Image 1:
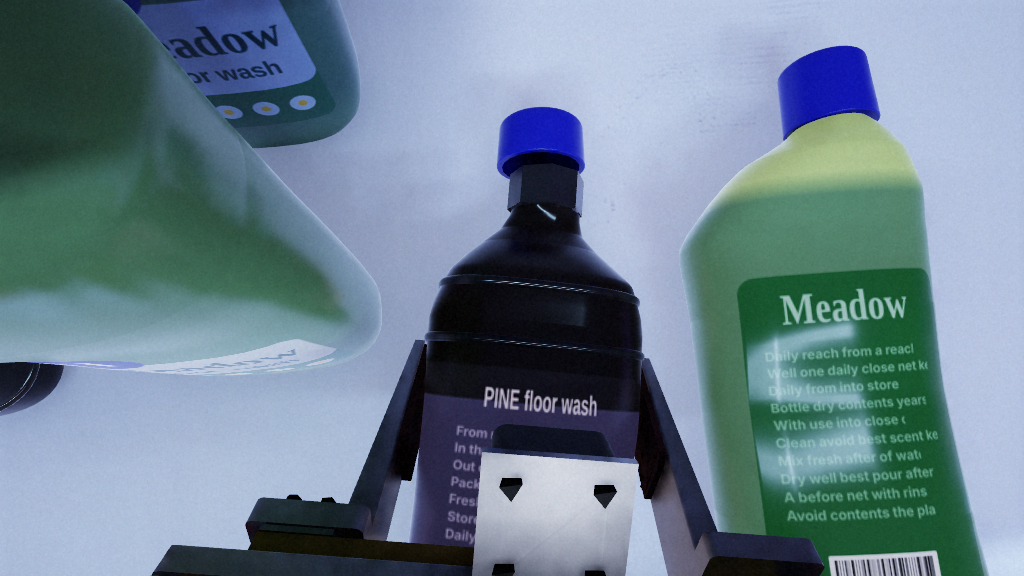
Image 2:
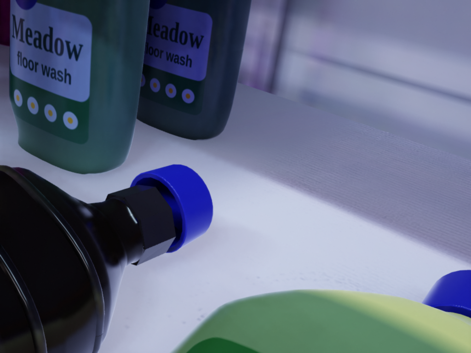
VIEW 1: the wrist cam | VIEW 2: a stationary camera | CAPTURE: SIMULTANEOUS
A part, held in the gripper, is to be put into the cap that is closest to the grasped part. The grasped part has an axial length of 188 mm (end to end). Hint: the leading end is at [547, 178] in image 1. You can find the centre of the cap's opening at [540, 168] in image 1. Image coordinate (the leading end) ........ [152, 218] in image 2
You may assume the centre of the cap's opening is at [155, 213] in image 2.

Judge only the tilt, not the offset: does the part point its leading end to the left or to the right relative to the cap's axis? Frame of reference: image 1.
Right

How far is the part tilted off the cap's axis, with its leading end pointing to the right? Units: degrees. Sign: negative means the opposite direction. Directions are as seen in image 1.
4
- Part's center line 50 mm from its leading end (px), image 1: [536, 312]
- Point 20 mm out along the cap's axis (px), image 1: [540, 220]
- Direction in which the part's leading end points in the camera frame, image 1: [0.09, -0.98, 0.17]
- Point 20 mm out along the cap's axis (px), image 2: [113, 231]
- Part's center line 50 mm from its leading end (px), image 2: [21, 266]
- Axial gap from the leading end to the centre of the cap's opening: 3.8 mm
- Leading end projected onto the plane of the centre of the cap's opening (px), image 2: [160, 215]
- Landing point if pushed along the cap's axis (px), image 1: [547, 168]

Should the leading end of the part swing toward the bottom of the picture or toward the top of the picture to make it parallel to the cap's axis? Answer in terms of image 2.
Up

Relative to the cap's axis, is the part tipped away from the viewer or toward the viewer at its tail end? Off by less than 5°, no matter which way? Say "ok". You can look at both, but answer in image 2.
ok

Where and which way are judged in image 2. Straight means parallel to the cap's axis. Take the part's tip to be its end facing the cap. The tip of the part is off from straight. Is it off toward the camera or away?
toward
